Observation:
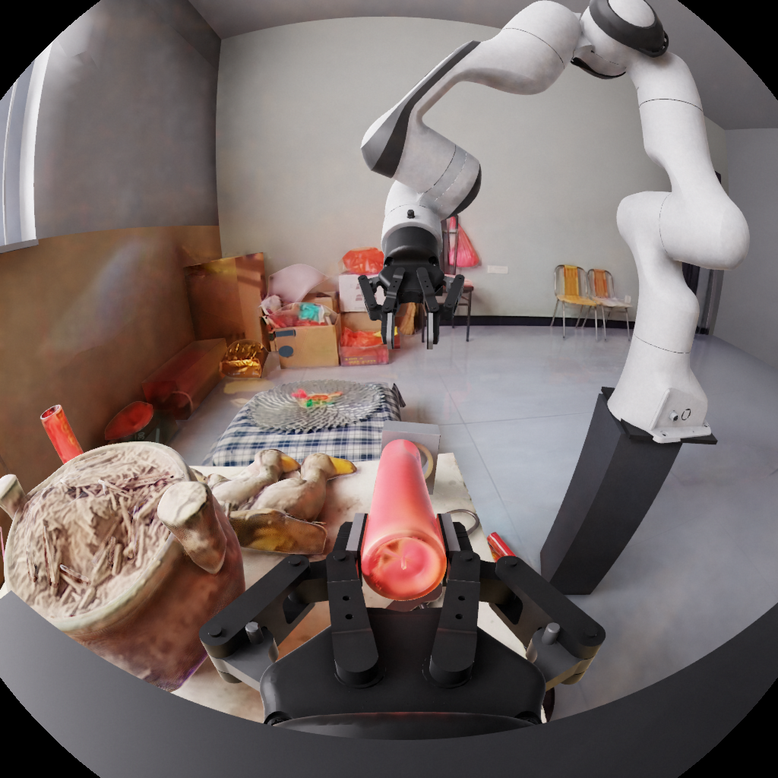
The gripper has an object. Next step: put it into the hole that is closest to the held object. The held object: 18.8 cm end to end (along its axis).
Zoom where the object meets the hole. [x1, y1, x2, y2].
[310, 360, 460, 510]
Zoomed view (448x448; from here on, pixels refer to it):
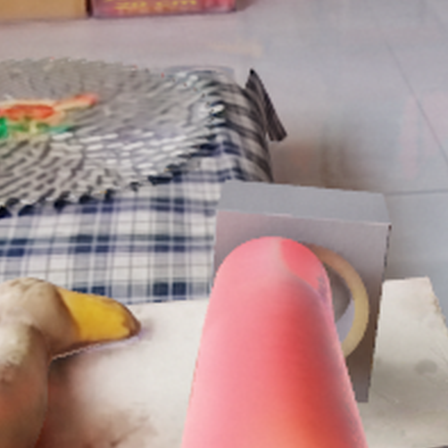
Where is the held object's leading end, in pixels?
(272, 291)
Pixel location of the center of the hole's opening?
(294, 310)
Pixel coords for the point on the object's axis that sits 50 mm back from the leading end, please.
(274, 337)
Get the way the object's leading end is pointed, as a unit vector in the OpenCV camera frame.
[0.02, -0.05, 1.00]
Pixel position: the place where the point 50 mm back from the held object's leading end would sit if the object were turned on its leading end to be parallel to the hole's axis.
(264, 354)
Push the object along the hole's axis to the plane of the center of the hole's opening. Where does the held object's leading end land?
(272, 286)
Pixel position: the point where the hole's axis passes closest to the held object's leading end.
(294, 315)
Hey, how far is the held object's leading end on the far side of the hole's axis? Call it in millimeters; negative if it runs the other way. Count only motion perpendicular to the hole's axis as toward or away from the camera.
-7.5
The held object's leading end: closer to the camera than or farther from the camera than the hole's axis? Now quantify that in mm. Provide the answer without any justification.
Closer, 7.5 mm
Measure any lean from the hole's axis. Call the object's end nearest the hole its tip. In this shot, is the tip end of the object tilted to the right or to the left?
It's tilted to the left.
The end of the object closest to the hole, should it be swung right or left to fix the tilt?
It should be swung right.
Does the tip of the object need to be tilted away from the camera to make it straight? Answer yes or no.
no
